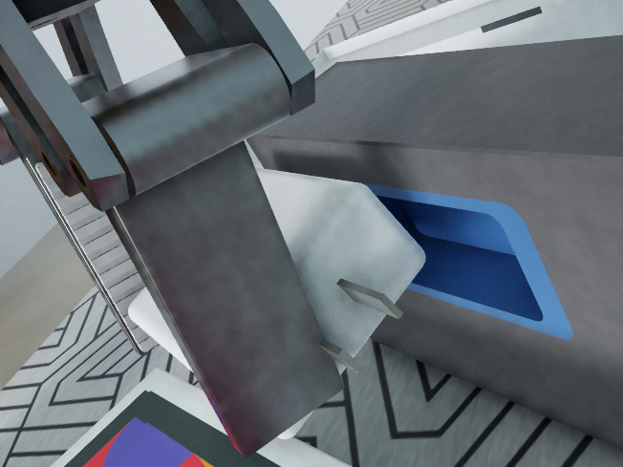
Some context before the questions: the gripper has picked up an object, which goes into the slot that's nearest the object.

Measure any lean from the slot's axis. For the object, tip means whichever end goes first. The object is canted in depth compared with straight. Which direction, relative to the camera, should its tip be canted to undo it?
Away from the camera
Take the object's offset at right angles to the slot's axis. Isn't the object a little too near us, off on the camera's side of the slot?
No
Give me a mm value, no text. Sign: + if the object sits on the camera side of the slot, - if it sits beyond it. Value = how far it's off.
-9.9
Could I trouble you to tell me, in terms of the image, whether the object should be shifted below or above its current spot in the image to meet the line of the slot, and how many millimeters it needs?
Below, 22.5 mm
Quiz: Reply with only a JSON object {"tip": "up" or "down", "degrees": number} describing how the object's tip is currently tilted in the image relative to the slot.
{"tip": "up", "degrees": 10}
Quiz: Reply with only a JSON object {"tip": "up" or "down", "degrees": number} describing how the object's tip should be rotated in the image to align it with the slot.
{"tip": "down", "degrees": 10}
